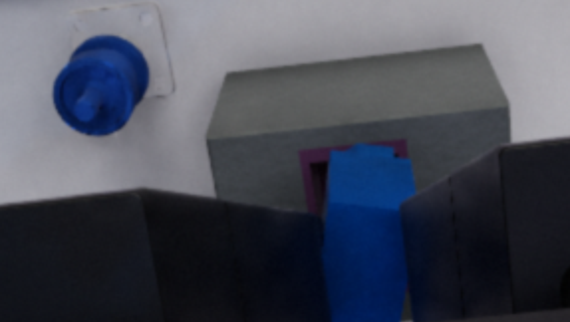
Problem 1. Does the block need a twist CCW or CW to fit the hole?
It needs a 14° twist CCW.
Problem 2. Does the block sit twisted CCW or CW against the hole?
It sits twisted 14° CW.
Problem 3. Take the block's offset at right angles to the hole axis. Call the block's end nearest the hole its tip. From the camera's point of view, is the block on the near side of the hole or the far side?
The near side.
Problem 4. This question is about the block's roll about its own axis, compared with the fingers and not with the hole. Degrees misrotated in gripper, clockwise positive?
+15°
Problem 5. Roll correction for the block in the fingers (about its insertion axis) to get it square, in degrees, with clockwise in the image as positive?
-15°
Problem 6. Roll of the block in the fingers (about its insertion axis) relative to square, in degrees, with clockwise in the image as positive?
15°
